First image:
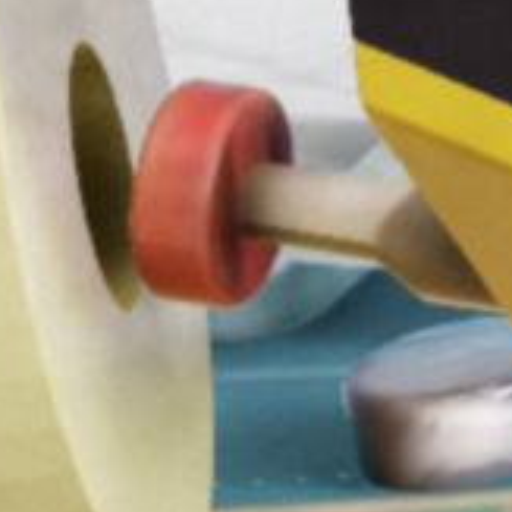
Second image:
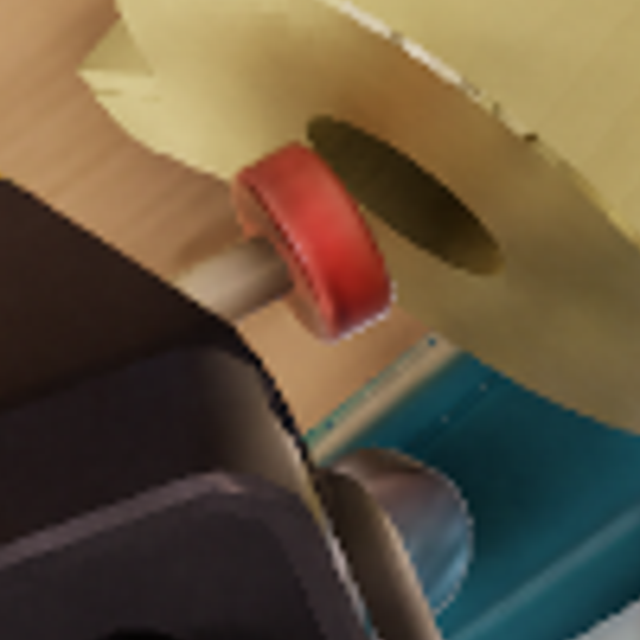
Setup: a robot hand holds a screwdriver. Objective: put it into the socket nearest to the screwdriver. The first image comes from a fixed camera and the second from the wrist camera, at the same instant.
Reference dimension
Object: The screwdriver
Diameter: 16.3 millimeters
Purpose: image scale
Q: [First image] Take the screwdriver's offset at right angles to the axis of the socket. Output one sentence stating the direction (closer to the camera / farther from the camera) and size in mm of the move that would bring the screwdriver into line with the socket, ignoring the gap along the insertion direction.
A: Move it 2 mm farther from the camera.
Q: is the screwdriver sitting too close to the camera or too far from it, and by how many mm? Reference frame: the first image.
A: too close to the camera, 2 mm
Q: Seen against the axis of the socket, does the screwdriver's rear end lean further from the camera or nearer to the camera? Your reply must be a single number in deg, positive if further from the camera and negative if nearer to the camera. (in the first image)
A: -12
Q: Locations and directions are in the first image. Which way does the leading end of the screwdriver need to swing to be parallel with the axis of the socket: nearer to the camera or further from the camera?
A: nearer
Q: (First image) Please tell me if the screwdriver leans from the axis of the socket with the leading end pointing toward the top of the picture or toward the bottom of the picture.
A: up
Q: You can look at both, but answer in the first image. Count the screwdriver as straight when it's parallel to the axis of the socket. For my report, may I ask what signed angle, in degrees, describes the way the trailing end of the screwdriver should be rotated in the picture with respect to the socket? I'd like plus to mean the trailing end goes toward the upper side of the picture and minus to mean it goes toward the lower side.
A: +18°
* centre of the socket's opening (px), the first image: x=105, y=176
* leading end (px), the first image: x=172, y=187
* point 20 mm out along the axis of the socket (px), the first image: x=369, y=129
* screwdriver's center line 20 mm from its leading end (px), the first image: x=425, y=228
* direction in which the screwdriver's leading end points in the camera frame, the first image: [-0.92, -0.14, 0.36]
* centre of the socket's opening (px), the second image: x=403, y=197
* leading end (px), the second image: x=344, y=224
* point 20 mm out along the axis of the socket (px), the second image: x=255, y=379
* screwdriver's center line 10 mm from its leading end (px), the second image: x=240, y=281
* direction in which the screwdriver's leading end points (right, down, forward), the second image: [0.88, -0.46, 0.09]
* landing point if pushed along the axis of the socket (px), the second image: x=382, y=178
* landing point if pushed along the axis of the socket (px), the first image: x=104, y=198
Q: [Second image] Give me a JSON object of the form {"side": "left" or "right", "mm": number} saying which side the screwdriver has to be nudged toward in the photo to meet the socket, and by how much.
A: {"side": "right", "mm": 2}
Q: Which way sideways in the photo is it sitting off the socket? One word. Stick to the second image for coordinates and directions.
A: left
